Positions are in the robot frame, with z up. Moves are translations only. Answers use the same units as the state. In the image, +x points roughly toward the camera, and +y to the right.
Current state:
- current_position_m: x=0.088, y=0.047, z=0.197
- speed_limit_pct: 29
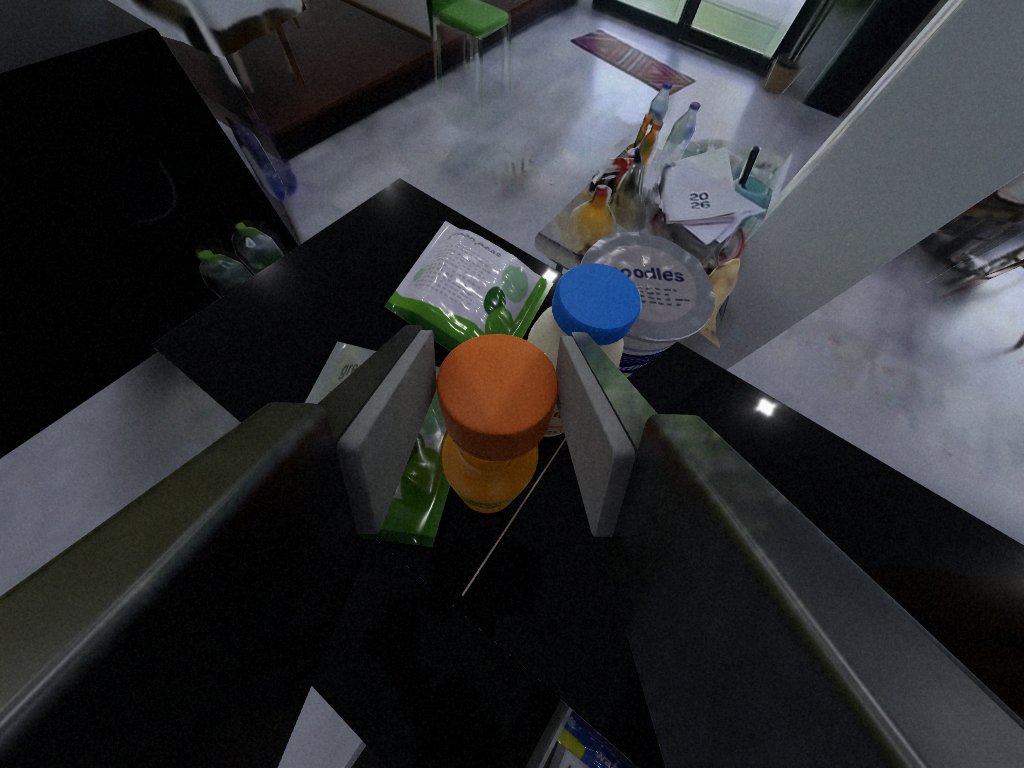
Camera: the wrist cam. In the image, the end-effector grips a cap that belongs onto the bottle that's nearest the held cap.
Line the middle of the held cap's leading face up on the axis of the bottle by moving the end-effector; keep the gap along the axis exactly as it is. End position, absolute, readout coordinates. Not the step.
x=0.086, y=0.046, z=0.197
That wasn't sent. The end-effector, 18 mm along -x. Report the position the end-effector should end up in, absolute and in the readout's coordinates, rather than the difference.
x=0.070, y=0.047, z=0.197
